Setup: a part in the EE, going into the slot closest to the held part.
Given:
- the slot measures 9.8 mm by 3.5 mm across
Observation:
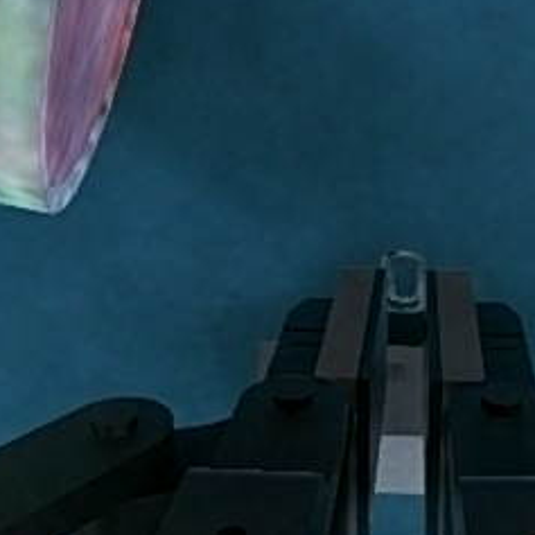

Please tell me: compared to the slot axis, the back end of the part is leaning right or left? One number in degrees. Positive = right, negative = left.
-2
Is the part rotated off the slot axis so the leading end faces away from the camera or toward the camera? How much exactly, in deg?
Away, 12°
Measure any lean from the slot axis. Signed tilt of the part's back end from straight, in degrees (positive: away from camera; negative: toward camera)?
-12°
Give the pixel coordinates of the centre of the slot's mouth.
[377, 371]
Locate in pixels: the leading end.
[402, 310]
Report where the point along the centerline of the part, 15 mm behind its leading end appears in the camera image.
[405, 281]
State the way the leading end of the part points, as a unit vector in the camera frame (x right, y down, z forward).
[-0.04, 0.44, 0.90]
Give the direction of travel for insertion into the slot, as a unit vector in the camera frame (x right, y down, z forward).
[-0.11, 0.60, 0.79]
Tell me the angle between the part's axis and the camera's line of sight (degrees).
17°
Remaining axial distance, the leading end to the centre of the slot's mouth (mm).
24.6 mm
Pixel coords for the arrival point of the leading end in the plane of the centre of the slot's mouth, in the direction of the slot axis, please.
[388, 372]
